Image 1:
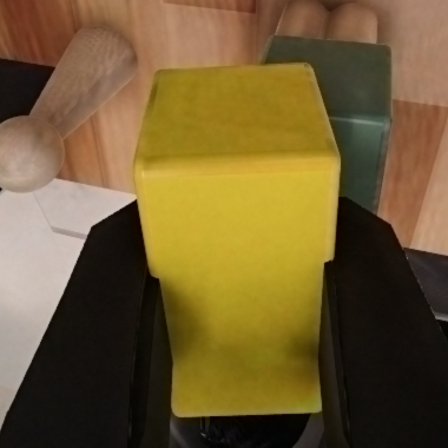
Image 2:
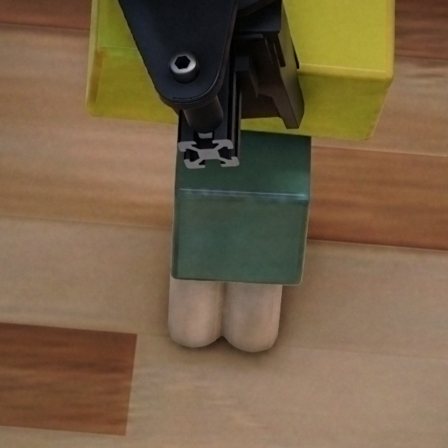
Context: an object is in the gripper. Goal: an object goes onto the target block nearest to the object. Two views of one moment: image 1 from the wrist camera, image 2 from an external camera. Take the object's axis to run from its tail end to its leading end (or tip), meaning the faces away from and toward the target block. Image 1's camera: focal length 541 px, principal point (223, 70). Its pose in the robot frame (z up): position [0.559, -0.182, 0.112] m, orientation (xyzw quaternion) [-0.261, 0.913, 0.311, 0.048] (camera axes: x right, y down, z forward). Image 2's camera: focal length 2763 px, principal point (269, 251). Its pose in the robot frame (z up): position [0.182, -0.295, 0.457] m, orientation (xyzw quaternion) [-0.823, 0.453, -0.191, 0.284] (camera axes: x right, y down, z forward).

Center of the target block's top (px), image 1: (312, 166)
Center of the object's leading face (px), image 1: (238, 191)
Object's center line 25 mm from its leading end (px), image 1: (242, 292)
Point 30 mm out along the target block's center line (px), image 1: (290, 292)
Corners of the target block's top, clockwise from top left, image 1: (242, 102), (394, 121), (376, 224), (244, 202)
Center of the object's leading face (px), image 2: (231, 71)
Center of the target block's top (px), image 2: (244, 144)
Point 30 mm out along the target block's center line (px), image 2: (251, 43)
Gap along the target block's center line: 6.8 mm
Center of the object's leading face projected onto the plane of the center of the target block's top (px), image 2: (229, 93)
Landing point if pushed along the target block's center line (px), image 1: (245, 168)
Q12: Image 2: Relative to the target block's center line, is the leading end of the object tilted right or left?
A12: Left
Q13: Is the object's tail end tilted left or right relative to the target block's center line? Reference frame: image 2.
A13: Right
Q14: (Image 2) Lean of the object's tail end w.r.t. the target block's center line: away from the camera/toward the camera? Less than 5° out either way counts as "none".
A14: Toward
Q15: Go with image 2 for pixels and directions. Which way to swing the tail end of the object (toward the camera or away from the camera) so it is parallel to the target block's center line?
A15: Away
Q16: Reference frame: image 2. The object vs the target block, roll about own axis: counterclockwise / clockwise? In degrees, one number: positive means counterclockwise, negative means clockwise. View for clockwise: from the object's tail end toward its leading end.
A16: 1
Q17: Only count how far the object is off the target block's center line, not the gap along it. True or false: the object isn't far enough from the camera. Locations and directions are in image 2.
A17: False
